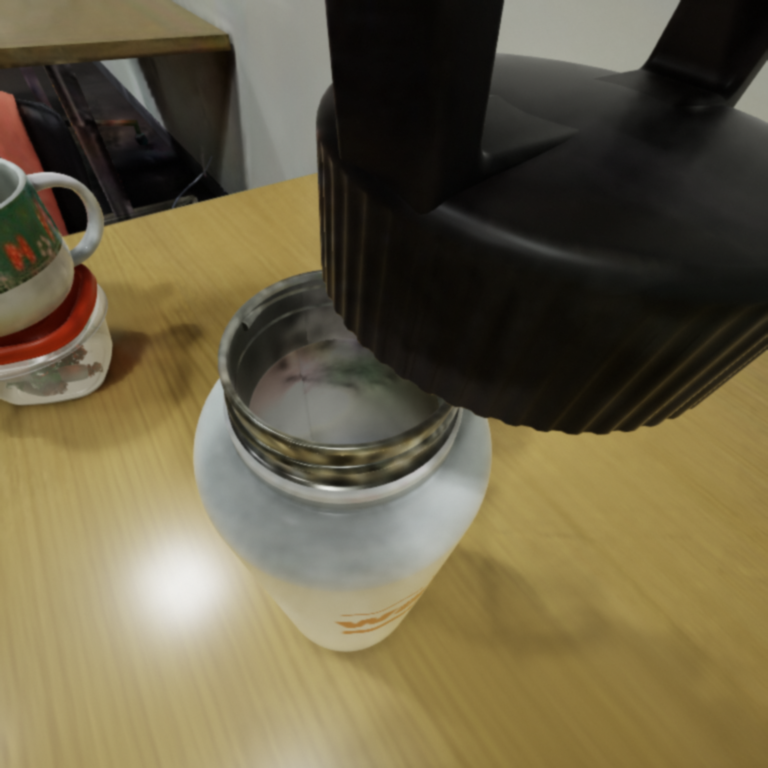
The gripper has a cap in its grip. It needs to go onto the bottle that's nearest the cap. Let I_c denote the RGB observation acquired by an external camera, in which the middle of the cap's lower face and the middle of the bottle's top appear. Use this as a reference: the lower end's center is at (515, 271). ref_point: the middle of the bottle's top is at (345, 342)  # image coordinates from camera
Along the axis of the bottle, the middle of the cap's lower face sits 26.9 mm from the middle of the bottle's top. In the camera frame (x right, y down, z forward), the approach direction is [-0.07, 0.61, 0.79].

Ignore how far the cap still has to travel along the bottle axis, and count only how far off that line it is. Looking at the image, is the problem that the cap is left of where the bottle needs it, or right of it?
It's right of it.
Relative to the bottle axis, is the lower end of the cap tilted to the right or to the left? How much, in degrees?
Left, 1 deg
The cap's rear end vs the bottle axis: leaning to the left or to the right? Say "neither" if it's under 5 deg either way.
neither
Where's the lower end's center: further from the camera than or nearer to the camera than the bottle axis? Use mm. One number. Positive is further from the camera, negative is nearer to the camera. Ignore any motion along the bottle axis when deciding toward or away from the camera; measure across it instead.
-1
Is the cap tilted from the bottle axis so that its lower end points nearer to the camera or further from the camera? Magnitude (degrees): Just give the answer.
Nearer, 1 deg
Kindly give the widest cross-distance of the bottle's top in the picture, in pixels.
252 px
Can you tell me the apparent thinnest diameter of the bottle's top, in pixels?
184 px
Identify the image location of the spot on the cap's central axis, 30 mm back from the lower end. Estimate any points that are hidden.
(606, 53)
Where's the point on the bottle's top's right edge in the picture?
(469, 363)
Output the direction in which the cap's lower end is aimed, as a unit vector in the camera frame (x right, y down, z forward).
[-0.09, 0.62, 0.78]
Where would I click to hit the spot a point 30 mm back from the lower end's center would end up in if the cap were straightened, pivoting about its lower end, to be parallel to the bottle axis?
(601, 54)
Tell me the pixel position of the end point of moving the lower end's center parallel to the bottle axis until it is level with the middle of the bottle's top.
(476, 369)
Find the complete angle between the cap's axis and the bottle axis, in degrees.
1 deg
